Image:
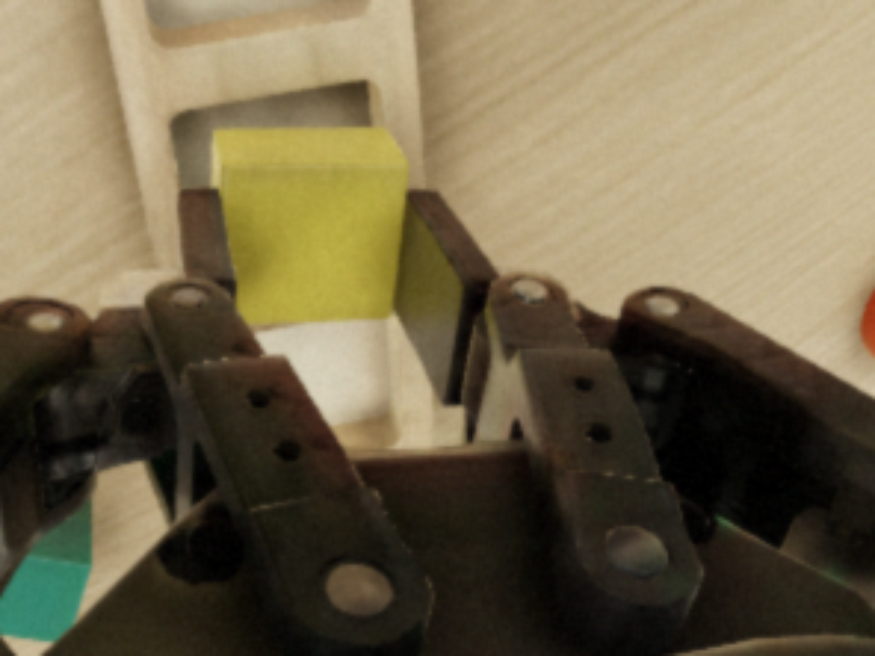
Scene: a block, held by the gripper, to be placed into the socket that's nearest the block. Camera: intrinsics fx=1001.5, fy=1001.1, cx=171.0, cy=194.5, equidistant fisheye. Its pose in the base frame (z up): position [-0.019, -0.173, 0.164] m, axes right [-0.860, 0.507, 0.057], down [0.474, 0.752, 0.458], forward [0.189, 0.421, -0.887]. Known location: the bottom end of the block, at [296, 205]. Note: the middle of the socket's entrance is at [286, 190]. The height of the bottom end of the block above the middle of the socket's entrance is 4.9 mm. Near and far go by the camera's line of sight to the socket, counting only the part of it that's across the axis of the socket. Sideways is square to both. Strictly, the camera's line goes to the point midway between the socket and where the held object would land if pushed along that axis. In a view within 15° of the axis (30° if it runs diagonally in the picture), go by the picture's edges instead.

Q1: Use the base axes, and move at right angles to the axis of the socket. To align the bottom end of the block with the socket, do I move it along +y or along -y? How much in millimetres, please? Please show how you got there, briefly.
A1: Move right ≈ -0.8 mm, along [-0.98, 0.18, 0.00]
Move to the far side ≈ -1.0 mm, along [0.18, 0.98, 0.00]
y: -0.8 × 0.18 + -1.0 × 0.98 = -1.1 mm
Answer: -y, 1.1 mm
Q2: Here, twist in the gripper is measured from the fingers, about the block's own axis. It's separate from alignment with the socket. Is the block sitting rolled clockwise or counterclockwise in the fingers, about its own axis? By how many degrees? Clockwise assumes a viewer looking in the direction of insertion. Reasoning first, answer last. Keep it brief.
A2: Across its leading end, its midline runs from [210, 207] to [379, 204]
Square in the fingers, that would run from [210, 206] to [379, 204]
So it's rolled about 1° counterclockwise
Answer: counterclockwise, 1°
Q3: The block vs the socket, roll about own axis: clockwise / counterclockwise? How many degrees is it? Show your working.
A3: Across its leading end, its midline runs from [210, 207] to [379, 204]
Matched to the socket, that would run from [211, 220] to [379, 190]
So it's rolled about 10° clockwise
Answer: clockwise, 10°
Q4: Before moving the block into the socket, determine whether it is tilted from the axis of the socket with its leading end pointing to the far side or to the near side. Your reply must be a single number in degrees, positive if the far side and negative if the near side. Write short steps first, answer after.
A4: Leading end at [296, 205]
10 mm back along its center line: [305, 229]
If it were straight, that would be at [305, 232]
The difference has a component of 2.7 px to the near side
At about 4.87 px/mm, that's 2.7 / 4.87 = 0.6 mm
Its tail end leans asin(0.6 / 10) = 3° that way, so its leading end points to the far side
Answer: 3
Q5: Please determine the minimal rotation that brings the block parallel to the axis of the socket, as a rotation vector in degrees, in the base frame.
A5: [-3, 1, 0]
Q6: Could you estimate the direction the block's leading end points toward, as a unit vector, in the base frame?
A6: [0.02, 0.05, -1.00]
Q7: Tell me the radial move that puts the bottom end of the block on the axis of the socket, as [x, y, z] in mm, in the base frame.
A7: [0.7, -1.1, 0.0]
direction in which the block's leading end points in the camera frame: [-0.05, -0.41, 0.91]
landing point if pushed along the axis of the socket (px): [291, 193]
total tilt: 3°
